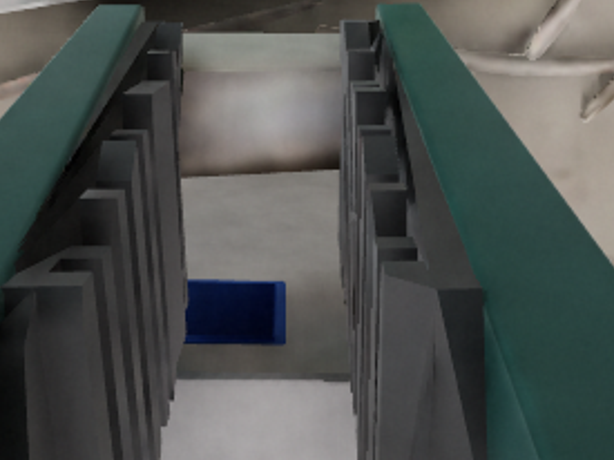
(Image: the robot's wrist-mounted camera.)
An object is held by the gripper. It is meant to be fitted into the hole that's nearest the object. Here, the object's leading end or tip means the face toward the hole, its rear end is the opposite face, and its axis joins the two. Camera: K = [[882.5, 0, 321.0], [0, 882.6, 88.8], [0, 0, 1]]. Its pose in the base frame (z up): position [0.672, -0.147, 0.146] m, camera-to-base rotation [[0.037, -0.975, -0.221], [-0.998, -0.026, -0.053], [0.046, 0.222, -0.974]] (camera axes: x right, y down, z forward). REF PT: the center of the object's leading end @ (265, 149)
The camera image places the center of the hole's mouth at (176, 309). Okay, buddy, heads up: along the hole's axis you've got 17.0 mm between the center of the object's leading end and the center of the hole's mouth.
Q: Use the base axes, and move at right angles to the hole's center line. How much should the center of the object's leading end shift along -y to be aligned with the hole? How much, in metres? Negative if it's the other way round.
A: -0.0085

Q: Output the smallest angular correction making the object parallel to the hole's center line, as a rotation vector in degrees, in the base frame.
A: [0, 8, -1]

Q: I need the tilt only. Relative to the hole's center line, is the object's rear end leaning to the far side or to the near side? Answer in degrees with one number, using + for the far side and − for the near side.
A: -8.1

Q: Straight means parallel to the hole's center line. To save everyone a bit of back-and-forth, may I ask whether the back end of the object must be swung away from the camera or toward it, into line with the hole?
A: Away

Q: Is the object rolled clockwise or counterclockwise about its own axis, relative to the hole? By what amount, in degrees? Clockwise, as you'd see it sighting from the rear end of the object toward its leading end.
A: counterclockwise, 8.4°

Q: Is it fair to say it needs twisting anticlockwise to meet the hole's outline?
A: No

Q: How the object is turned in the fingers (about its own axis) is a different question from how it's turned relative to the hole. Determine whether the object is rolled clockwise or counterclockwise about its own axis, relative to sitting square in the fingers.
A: counterclockwise

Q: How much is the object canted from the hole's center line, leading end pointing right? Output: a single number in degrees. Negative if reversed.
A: 1.1

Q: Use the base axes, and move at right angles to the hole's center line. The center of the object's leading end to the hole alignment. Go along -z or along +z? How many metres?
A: -z, 0.0006 m

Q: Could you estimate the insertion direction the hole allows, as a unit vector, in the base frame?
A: [-1.00, 0.00, 0.00]

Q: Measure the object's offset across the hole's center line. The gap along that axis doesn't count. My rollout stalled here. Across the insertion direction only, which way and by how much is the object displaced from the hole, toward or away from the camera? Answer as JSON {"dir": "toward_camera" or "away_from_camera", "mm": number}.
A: {"dir": "toward_camera", "mm": 1.1}

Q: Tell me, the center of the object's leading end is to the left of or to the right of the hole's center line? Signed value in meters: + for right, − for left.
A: 0.0085

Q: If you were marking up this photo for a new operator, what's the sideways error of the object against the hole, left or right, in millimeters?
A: Right, 8.5 mm
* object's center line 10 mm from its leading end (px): (266, 50)
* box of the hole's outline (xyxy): [61, 280, 276, 341]
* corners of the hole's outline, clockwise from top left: (90, 280), (276, 283), (275, 341), (61, 338)
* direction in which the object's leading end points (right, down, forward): [-0.03, 0.93, 0.36]
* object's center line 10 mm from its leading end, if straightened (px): (268, 47)
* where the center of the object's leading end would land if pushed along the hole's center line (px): (261, 313)
